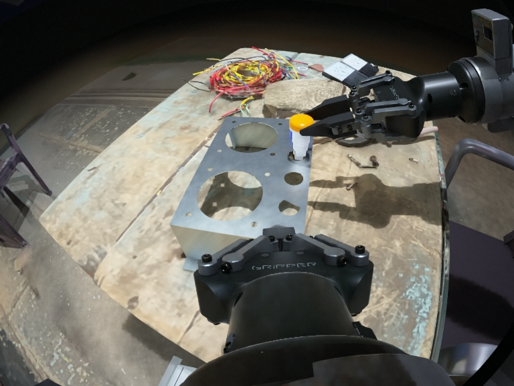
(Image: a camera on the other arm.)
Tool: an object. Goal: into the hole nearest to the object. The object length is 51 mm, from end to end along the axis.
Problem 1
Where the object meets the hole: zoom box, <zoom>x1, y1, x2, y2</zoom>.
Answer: <zoom>260, 90, 360, 190</zoom>
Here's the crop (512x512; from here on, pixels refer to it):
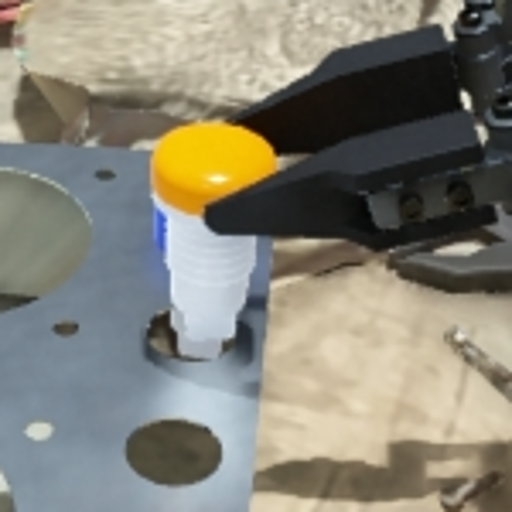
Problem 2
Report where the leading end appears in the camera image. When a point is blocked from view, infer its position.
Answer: [206, 324]
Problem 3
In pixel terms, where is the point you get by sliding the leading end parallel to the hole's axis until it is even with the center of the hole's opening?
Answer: [206, 333]
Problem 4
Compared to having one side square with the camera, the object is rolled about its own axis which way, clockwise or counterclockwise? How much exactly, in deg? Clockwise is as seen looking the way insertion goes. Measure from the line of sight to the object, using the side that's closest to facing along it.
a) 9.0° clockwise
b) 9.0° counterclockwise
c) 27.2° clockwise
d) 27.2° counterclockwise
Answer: b
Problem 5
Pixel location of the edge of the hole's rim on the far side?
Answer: [193, 304]
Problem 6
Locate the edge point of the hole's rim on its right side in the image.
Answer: [236, 334]
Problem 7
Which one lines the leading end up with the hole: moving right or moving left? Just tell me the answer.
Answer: left
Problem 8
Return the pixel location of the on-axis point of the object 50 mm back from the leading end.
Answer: [215, 147]
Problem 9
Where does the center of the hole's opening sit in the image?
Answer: [191, 332]
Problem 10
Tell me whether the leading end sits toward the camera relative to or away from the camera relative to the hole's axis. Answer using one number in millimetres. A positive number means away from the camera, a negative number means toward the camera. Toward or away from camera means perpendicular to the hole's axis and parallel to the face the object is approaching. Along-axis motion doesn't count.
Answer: -0.1
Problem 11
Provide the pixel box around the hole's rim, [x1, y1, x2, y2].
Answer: [147, 304, 236, 361]
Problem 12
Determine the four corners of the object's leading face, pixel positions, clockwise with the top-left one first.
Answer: [180, 306], [226, 305], [234, 342], [186, 344]
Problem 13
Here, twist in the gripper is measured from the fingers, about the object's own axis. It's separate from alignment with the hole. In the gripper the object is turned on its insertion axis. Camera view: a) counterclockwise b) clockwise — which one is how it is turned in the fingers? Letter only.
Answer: a
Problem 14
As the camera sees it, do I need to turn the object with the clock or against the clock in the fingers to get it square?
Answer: with
